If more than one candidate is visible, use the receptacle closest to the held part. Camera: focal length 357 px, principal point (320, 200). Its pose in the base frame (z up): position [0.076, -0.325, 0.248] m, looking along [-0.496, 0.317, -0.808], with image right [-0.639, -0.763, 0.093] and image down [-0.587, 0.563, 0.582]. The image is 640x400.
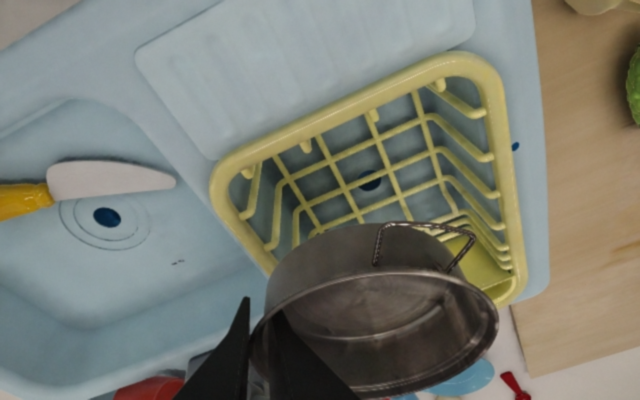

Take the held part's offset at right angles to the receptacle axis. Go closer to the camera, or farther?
Farther.
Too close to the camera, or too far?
Too close.
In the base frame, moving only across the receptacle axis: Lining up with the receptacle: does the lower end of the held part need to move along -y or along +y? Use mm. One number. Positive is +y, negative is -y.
-13.3
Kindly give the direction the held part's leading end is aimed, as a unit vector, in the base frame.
[0.03, -0.06, -1.00]
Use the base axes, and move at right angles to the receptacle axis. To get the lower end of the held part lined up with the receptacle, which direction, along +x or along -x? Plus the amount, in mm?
23.1 mm -x
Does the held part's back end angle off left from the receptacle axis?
Yes
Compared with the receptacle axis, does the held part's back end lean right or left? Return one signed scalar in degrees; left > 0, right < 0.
3
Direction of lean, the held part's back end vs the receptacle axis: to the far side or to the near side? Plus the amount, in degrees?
3° to the far side
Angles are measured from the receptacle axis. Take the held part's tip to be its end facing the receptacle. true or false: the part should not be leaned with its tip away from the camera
false
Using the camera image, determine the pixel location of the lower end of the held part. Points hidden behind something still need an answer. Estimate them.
(361, 288)
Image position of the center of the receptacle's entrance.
(393, 251)
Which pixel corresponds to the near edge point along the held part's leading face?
(337, 225)
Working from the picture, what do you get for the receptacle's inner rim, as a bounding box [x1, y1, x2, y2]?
[209, 59, 520, 356]
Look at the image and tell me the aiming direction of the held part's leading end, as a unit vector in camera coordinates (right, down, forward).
[-0.06, -0.64, 0.77]
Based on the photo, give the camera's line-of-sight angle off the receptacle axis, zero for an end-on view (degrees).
47
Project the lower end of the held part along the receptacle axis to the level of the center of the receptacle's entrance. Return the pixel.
(350, 242)
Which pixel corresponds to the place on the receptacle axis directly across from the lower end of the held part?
(410, 297)
